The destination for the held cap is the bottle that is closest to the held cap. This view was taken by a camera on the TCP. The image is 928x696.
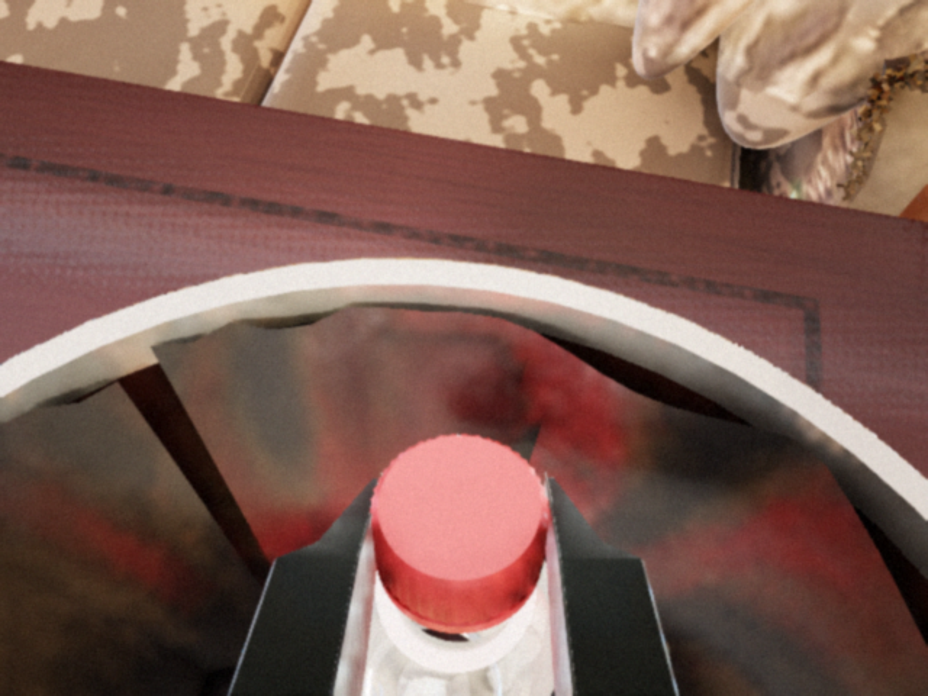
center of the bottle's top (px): (456, 584)
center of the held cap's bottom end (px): (459, 551)
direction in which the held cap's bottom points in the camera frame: [0.00, 0.65, 0.76]

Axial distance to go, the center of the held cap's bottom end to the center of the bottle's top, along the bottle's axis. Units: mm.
Unclear from nearly end-on: probably 14 to 32 mm. A look from the side would help.
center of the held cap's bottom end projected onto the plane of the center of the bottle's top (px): (455, 573)
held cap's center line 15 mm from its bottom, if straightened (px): (464, 527)

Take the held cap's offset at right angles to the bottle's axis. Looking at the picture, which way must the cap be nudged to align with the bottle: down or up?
Down

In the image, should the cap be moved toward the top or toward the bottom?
Bottom

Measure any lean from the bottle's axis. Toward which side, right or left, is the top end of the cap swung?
left

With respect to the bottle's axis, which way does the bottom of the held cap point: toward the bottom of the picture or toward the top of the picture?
down

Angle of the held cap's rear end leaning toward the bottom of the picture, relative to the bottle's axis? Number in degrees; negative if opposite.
-12
